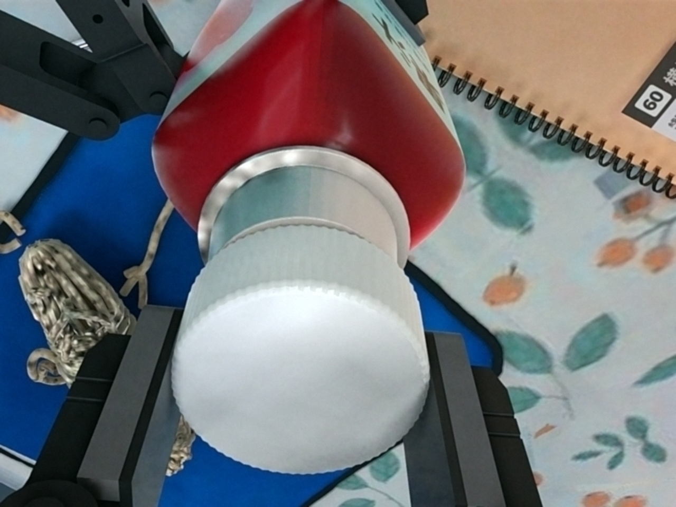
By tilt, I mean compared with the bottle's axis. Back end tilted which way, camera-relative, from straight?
Toward the camera.

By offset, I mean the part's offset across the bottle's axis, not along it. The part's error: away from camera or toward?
Away from the camera.

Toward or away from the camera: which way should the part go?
Toward the camera

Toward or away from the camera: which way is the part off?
Away from the camera

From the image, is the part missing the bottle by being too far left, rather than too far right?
No
